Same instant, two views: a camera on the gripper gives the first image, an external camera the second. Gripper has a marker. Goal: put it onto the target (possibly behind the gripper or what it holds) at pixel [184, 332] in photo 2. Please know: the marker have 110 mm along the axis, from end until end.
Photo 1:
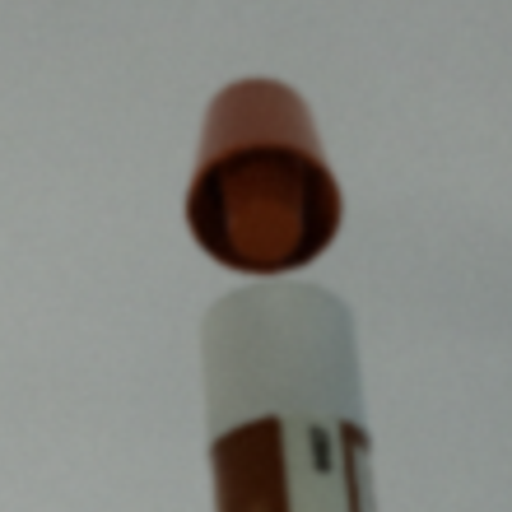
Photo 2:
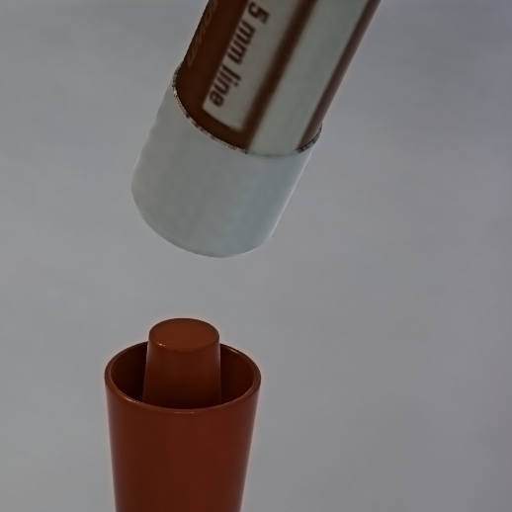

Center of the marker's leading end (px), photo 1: [275, 322]
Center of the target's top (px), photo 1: [265, 233]
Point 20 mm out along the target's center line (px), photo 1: [270, 324]
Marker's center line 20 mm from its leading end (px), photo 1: [292, 480]
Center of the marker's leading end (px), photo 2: [200, 206]
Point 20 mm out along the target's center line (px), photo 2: [188, 179]
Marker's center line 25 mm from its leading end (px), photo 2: [272, 45]
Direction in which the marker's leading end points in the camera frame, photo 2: [-0.28, 0.66, 0.70]
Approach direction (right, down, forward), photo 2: [-0.01, 0.88, 0.47]
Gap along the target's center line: 17.1 mm
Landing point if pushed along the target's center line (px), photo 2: [196, 337]
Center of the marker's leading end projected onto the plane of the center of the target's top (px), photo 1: [270, 244]
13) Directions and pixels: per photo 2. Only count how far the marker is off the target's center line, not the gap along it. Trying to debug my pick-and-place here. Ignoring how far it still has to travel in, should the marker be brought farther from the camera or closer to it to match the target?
Farther
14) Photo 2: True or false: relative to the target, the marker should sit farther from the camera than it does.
True
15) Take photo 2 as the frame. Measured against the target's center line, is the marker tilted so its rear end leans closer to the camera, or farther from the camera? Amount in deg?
Closer, 18°
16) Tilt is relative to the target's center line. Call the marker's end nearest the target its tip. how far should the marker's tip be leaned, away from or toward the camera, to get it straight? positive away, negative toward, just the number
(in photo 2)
-18°
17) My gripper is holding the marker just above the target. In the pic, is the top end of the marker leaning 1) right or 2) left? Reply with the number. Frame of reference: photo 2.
1
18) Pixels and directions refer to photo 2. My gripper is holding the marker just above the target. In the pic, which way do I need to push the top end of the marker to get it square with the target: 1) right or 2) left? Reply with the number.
2
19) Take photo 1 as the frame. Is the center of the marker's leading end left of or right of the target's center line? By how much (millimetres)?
Right, 0.6 mm
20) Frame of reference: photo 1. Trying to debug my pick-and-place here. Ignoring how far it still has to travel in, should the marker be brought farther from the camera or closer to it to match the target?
Closer
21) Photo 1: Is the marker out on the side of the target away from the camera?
Yes
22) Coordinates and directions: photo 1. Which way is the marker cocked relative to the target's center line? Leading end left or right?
Left
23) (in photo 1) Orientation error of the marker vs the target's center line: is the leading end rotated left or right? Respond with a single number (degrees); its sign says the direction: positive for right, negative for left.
-3
